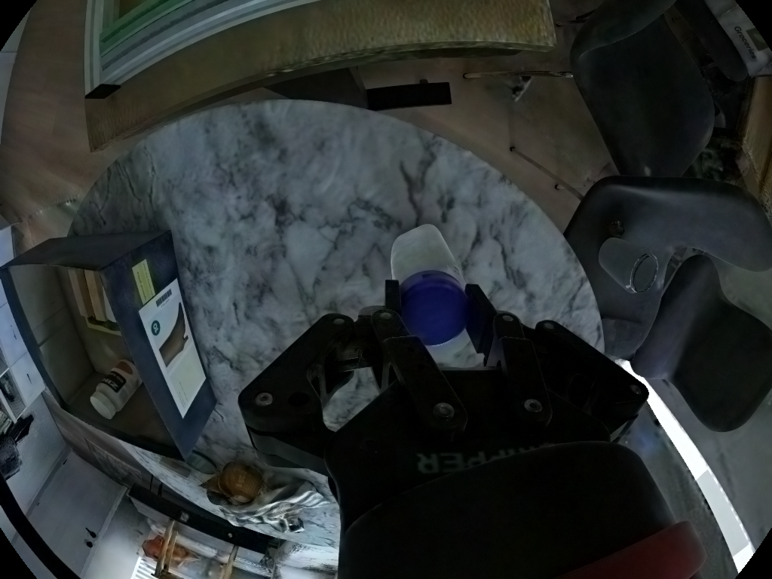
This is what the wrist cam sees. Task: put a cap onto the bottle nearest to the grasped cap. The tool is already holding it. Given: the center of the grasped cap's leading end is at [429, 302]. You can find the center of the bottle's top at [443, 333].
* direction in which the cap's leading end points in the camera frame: [0.00, -0.44, 0.90]
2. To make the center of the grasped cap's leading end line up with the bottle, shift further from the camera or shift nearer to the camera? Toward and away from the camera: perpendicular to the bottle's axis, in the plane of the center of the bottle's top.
further
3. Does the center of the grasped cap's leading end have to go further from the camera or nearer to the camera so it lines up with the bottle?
further
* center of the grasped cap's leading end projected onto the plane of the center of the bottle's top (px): [428, 299]
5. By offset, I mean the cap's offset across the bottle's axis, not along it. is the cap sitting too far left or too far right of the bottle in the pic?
too far left
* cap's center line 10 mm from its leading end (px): [431, 310]
